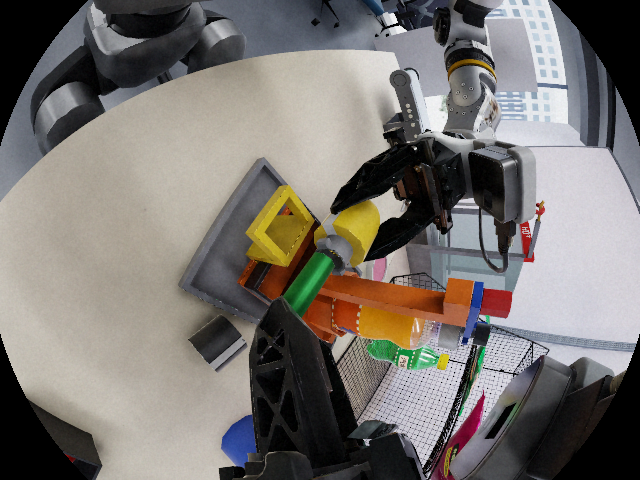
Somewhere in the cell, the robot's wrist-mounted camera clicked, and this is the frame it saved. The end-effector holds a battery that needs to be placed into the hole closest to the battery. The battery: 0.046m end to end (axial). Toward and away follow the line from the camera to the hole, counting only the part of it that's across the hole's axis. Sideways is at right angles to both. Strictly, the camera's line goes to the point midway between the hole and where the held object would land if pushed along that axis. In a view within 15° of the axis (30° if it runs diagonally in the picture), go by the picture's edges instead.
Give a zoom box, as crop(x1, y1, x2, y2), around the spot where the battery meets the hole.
crop(280, 220, 380, 320)
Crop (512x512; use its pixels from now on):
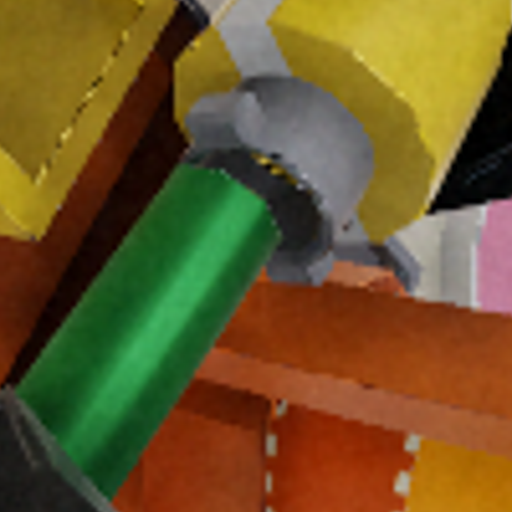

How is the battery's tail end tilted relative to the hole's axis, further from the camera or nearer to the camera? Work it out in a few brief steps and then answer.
If it were straight, the battery would be seen about 54° from end-on
It's seen about 62° from end-on
Its tail end leans 62 - 54 = 8° further from the camera, so its leading end points nearer to the camera
Final answer: Further

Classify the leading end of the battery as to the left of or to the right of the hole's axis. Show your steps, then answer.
Leading end at (226, 206), hole at (253, 207)
Gap along the axis ≈ 1.9 mm
Pushed straight in, it lands at (234, 195)
Its miss has a component of 22.8 px to the left
Scale that way ≈ 8.84 px/mm
Offset = 22.8 / 8.84 = 2.6 mm
Final answer: Left

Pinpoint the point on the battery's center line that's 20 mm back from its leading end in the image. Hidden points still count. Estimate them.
(131, 345)

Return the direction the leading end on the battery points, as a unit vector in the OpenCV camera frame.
[0.51, -0.69, 0.52]

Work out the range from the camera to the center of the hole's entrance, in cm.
13.3 cm

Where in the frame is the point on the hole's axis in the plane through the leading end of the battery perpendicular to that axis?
(245, 218)

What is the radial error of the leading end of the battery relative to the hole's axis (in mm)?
2.6
